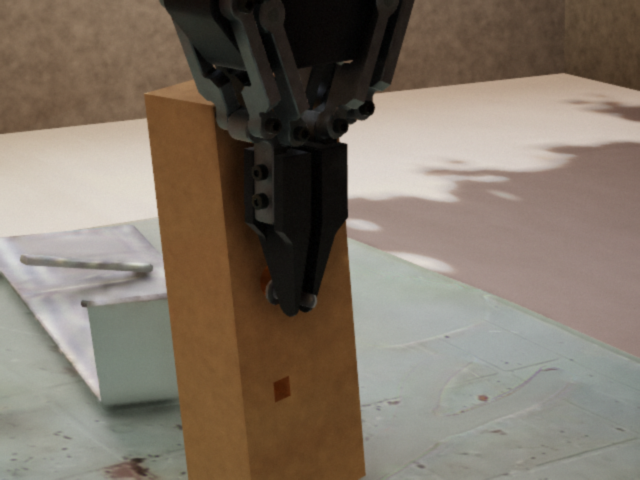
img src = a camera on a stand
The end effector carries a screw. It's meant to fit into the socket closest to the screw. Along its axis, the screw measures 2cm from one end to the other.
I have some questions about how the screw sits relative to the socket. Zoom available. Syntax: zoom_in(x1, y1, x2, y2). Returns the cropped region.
zoom_in(200, 220, 330, 350)
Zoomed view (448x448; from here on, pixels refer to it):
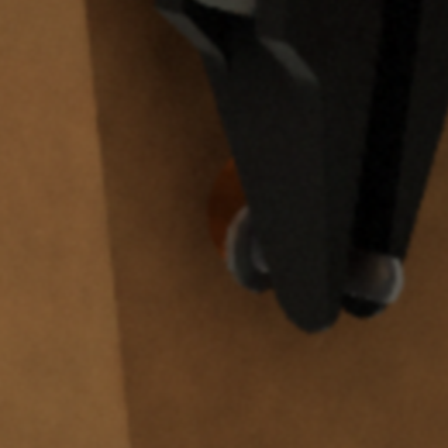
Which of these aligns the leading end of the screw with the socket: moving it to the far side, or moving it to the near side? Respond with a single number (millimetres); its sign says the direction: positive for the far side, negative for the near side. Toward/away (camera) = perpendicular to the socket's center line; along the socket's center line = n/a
4
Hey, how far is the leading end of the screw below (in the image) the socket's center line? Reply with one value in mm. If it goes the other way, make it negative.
3
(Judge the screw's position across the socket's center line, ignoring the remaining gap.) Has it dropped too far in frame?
Yes
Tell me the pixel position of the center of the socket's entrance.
x=247, y=208
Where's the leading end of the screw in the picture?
x=246, y=242
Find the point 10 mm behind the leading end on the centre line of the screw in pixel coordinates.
x=313, y=261
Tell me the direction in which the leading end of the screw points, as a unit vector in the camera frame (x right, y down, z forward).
[-0.70, -0.17, 0.69]
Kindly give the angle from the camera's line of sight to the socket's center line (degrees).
45
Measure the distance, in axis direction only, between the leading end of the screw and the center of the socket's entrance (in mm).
5
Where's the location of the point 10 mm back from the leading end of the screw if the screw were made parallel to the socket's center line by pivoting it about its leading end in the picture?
x=314, y=261
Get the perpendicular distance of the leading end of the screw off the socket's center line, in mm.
5
